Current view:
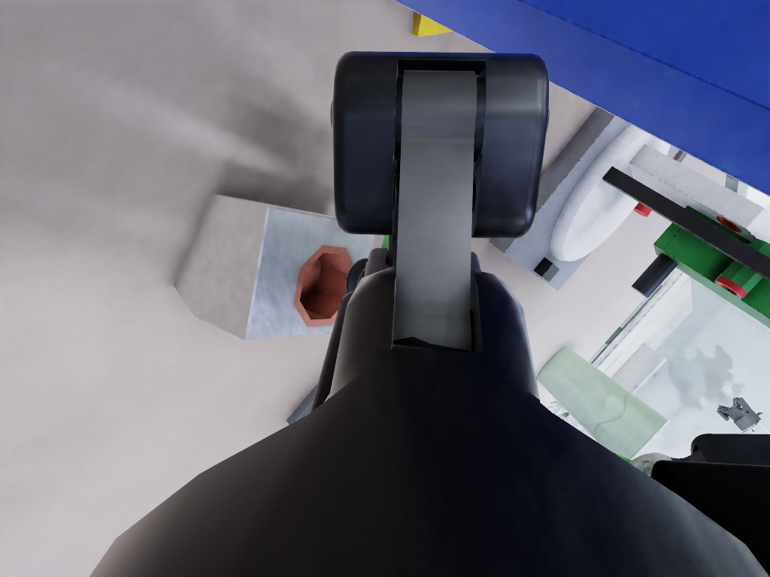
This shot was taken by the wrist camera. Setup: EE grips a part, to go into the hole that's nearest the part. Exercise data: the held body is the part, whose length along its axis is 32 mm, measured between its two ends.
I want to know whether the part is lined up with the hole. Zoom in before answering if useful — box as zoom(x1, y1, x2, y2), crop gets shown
zoom(240, 190, 420, 370)
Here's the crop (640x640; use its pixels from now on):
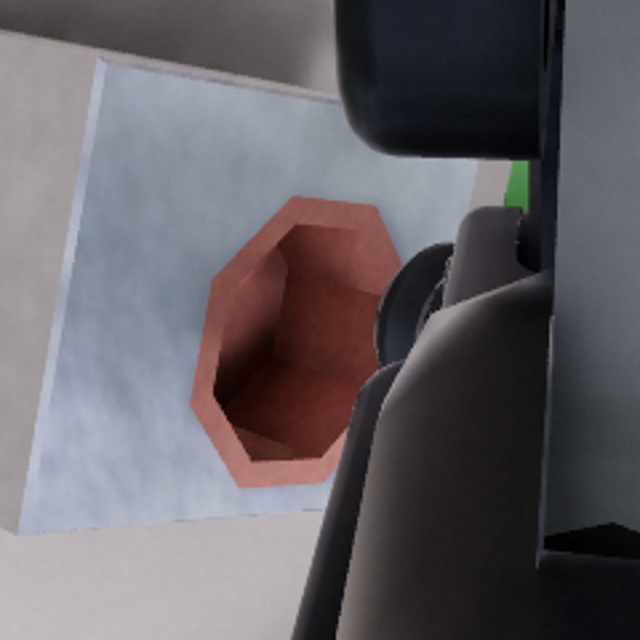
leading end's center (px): (421, 318)
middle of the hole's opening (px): (308, 344)
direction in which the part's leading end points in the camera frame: [-0.73, -0.23, 0.64]
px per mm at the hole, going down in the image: 9.5
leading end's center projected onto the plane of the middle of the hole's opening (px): (346, 295)
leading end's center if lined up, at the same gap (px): (383, 369)
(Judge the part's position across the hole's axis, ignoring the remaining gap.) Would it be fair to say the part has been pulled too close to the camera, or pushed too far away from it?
pushed
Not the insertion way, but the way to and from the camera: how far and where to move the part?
3.4 mm closer to the camera
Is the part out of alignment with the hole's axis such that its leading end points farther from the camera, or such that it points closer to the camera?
farther
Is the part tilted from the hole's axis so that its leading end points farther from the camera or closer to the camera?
farther
